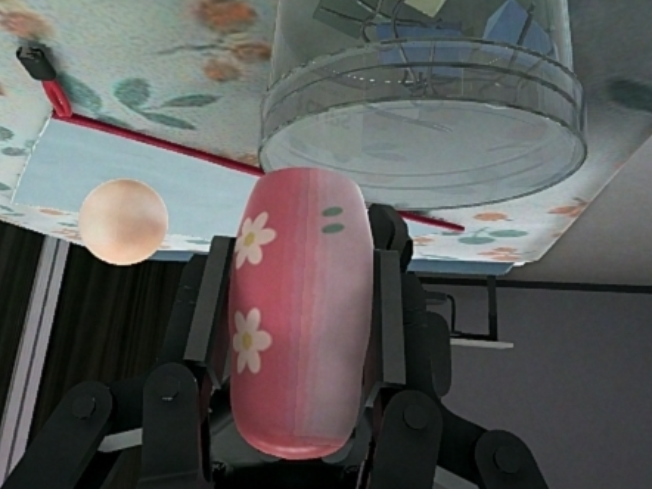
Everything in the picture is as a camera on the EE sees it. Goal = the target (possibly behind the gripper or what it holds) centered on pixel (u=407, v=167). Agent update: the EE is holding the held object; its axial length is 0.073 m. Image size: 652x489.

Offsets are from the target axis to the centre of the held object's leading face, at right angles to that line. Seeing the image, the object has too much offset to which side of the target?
The left
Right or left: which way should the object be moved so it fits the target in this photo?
right
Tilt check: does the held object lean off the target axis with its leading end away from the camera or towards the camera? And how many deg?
Away, 9 degrees
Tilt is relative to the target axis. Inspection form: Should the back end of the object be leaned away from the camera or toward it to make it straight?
The back end should be leaned 9° away from the camera.
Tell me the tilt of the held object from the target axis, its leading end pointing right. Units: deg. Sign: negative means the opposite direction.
-1
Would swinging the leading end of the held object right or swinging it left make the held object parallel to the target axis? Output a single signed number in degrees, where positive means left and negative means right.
-1
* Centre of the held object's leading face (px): (306, 193)
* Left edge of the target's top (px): (258, 164)
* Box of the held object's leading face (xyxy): [252, 166, 362, 214]
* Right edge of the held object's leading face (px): (362, 193)
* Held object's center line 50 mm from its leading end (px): (296, 360)
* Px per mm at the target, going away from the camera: 1.2
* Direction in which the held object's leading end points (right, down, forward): [0.09, -0.91, 0.41]
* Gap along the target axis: 10.3 mm
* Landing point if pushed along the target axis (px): (308, 161)
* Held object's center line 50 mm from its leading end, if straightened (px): (295, 361)
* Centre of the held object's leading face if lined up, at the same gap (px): (407, 199)
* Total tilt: 9 degrees
